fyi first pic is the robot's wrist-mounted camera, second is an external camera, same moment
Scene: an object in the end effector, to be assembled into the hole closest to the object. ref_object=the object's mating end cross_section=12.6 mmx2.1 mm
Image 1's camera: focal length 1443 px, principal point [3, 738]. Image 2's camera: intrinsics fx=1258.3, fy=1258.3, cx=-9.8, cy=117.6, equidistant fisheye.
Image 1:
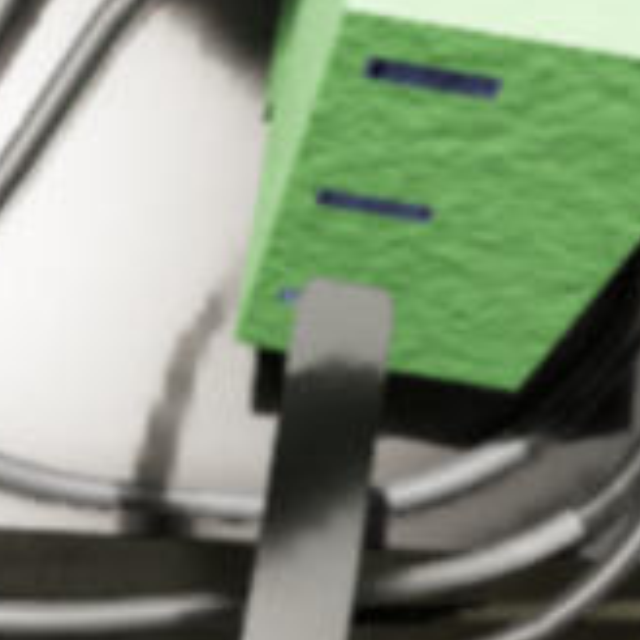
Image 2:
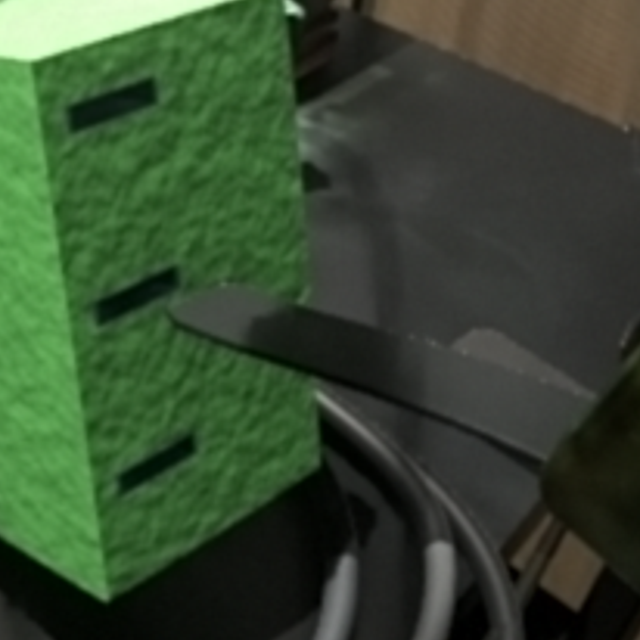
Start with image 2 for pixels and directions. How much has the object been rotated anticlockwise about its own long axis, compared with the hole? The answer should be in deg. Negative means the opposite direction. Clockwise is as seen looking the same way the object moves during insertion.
-2
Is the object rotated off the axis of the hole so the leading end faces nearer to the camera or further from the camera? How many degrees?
nearer, 2°
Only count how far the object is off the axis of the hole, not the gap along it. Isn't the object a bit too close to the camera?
Yes
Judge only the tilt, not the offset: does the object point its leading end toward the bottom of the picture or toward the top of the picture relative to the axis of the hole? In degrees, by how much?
up, 3°
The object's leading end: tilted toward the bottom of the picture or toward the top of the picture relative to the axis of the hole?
up
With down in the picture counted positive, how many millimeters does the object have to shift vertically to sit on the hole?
1.9 mm
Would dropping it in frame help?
Yes
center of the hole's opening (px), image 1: [374, 205]
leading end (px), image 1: [350, 283]
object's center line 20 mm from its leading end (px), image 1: [325, 433]
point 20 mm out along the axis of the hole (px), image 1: [352, 346]
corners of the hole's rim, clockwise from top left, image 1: [324, 189], [430, 207], [423, 221], [318, 204]
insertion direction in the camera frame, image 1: [0.19, -0.97, 0.18]
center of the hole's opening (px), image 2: [138, 295]
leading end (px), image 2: [194, 299]
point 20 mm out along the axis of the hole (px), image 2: [246, 332]
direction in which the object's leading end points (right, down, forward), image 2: [-0.58, -0.18, 0.79]
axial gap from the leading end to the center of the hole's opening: 13.5 mm
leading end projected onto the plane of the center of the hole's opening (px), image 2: [123, 275]
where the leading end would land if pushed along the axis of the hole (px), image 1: [365, 187]
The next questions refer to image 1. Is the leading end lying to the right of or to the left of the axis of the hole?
left
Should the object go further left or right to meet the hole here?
right
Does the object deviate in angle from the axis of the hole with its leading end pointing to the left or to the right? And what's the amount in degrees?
0°
